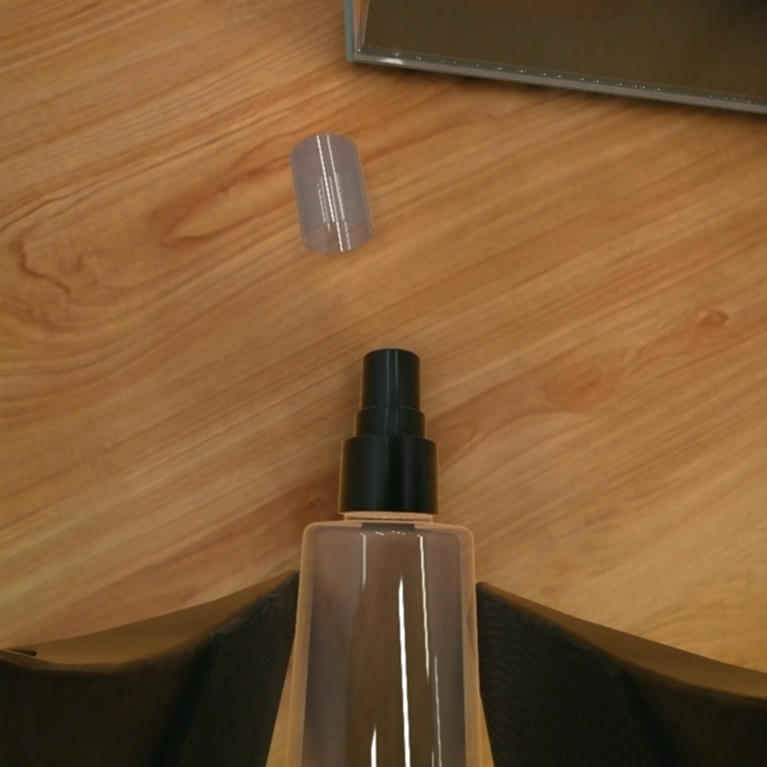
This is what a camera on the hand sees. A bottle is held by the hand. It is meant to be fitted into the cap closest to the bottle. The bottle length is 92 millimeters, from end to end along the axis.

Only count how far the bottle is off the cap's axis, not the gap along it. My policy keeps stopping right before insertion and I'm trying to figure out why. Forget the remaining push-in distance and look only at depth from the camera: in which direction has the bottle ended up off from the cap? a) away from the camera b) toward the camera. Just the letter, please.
b
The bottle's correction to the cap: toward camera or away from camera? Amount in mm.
Away from camera, 3.3 mm.
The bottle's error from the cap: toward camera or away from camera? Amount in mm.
Toward camera, 3.3 mm.
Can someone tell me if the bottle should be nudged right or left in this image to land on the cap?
It should be nudged left.
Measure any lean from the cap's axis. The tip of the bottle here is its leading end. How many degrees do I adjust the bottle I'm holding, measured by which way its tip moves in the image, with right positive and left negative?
-11.1°
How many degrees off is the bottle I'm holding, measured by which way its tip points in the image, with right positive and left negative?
11.1°
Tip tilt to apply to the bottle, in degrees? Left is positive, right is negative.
+11.1°
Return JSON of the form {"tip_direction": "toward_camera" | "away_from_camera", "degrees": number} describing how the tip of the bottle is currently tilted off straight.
{"tip_direction": "away_from_camera", "degrees": 12.7}
